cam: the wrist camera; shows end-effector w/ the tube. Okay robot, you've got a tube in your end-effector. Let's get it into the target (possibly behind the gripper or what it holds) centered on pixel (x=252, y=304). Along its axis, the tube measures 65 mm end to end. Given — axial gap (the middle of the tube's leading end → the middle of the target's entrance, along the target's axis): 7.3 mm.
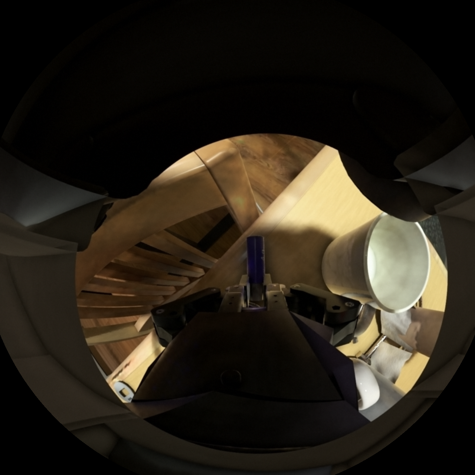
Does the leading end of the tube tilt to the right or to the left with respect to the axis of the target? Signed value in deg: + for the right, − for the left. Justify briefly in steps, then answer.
Leading end at [256, 299]
50 mm back along its center line: [255, 251]
If it were straight, that would be at [273, 254]
The difference has a component of 17.1 px to the left
At about 0.97 px/mm, that's 17.1 / 0.97 = 17.6 mm
Its tail end leans asin(17.6 / 50) = 21° that way, so its leading end points to the right
Answer: 21
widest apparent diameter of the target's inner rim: 14 px
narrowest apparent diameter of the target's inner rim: 3 px
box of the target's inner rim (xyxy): [246, 302, 259, 307]
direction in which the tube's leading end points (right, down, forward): [0.01, 0.98, -0.19]
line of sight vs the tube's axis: 80 degrees
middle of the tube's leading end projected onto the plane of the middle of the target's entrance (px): [254, 306]
